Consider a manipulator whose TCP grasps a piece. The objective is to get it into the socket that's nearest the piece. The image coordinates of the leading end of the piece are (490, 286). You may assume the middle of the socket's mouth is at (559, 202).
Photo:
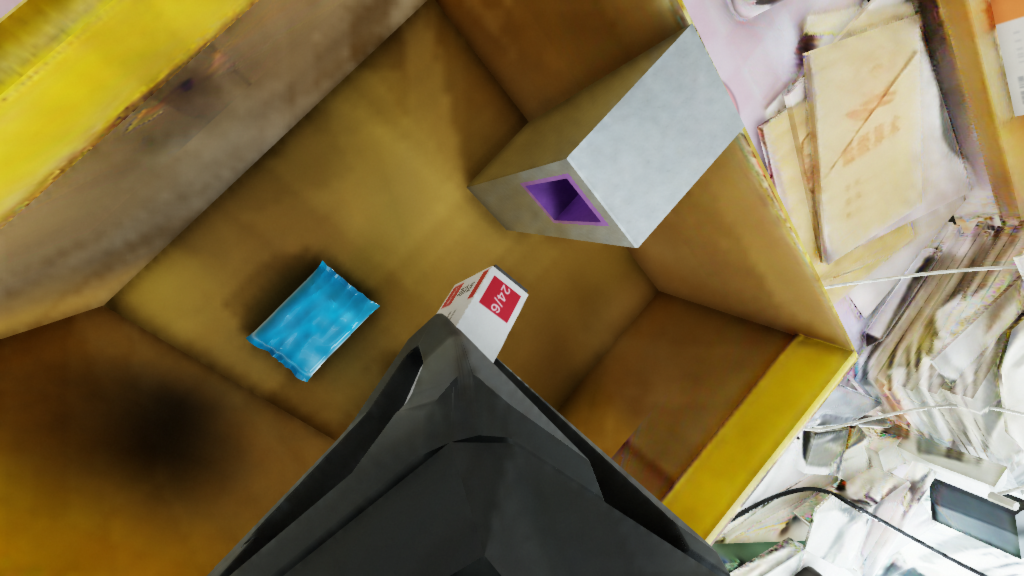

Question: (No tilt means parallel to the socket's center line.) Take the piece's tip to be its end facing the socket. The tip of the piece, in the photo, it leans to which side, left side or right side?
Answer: left
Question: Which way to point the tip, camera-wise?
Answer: Toward the camera.
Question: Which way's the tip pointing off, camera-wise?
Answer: Away from the camera.
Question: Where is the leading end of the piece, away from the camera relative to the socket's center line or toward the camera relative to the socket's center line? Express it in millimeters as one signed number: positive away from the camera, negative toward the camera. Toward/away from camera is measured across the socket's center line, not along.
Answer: 6.5
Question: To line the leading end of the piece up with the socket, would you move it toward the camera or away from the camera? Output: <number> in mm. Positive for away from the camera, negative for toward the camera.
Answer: -6.5
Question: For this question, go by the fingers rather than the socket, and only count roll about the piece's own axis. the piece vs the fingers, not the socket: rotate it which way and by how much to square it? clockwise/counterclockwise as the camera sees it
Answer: clockwise, 8°
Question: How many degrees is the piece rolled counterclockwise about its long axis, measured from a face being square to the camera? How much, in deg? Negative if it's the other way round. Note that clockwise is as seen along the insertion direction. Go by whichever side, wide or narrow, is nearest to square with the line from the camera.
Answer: -18
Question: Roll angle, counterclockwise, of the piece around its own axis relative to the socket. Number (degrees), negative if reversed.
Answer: 5
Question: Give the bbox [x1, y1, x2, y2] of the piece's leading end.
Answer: [456, 262, 530, 306]
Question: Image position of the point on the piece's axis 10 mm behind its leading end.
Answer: (476, 311)
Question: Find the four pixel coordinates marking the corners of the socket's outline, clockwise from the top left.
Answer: (525, 186), (566, 178), (601, 222), (554, 220)
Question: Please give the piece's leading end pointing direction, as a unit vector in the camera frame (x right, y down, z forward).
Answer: [0.43, -0.78, 0.45]
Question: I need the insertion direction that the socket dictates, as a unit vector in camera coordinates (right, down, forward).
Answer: [0.67, -0.74, 0.09]
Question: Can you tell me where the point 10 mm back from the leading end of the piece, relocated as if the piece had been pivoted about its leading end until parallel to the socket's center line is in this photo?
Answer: (469, 309)
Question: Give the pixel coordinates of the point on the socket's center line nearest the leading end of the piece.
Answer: (486, 281)
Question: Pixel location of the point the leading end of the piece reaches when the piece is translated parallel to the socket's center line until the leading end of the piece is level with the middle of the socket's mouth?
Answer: (559, 211)
